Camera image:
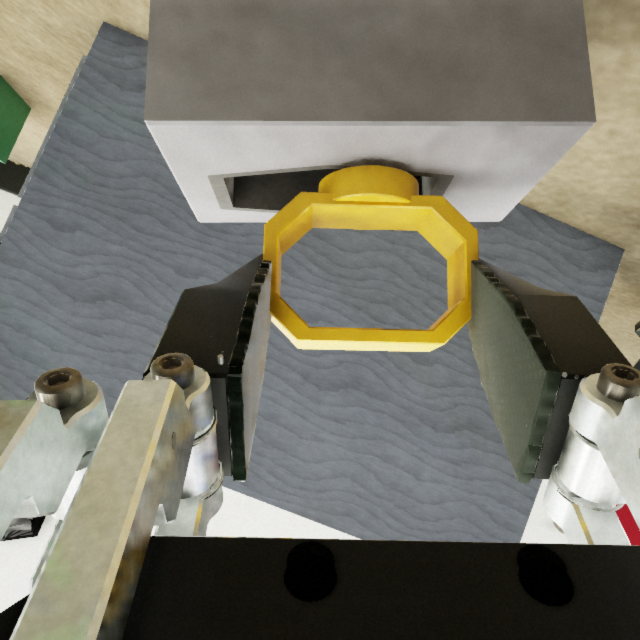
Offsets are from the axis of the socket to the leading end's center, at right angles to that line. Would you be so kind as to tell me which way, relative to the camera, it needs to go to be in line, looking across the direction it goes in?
Away from the camera
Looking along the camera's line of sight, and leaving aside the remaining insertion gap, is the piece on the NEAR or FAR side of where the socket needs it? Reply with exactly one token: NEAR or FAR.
NEAR
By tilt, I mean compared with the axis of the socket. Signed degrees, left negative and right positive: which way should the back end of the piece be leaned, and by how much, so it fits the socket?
+2°
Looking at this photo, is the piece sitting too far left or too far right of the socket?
It's sitting too far right.
